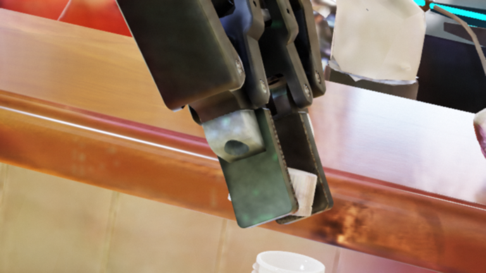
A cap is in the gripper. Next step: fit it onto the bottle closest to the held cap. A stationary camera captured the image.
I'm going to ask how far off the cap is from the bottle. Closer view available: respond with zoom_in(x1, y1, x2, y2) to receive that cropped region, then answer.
zoom_in(150, 33, 390, 273)
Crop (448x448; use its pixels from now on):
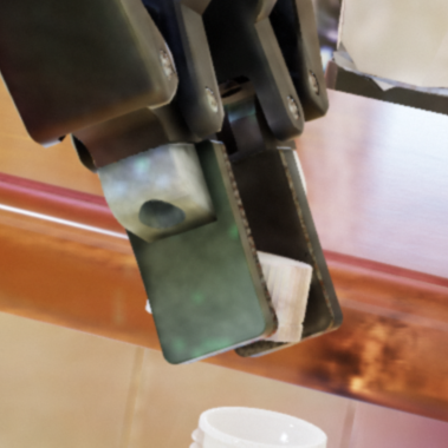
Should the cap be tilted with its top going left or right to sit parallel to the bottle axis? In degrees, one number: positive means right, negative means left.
-1.3
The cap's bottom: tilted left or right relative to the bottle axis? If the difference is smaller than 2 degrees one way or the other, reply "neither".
neither
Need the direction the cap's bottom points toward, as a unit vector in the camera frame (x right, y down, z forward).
[-0.20, 0.98, 0.06]
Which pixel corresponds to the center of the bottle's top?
(263, 427)
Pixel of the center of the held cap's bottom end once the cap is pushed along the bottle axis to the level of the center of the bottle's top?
(206, 414)
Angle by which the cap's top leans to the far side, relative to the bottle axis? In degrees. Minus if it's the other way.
9.2
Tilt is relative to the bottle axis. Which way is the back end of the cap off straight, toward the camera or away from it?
Away from the camera, by 9.2°.
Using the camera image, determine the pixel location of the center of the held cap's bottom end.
(222, 325)
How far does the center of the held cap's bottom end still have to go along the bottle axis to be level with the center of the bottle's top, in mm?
18.1 mm
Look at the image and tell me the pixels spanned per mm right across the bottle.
5.2
